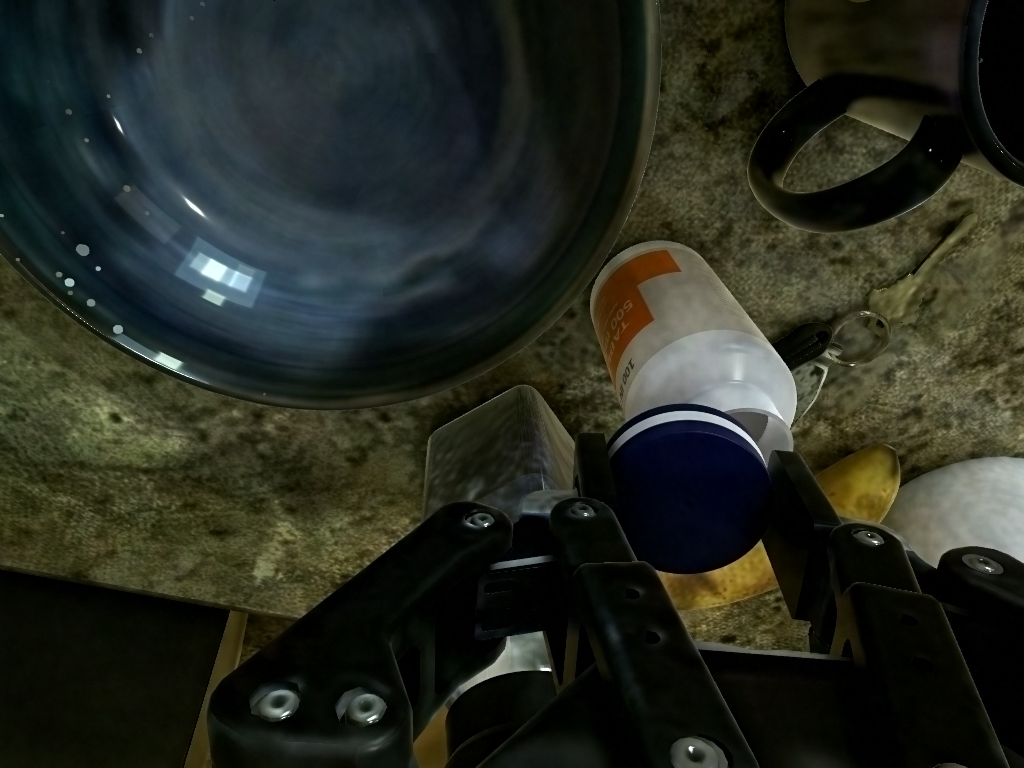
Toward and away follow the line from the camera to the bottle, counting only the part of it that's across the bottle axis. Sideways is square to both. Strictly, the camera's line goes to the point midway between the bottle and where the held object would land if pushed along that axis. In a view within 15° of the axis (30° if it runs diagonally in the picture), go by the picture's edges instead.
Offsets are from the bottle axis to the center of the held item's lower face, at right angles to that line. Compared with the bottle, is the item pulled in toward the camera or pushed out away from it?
Pulled in
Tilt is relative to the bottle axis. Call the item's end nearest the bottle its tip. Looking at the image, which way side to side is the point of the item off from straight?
Right
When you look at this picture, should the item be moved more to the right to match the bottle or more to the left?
right
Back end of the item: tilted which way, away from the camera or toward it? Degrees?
Toward the camera, 11°
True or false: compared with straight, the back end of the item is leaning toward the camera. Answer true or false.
true
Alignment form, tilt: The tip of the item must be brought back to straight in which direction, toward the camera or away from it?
The tip must be brought back 11° toward the camera.
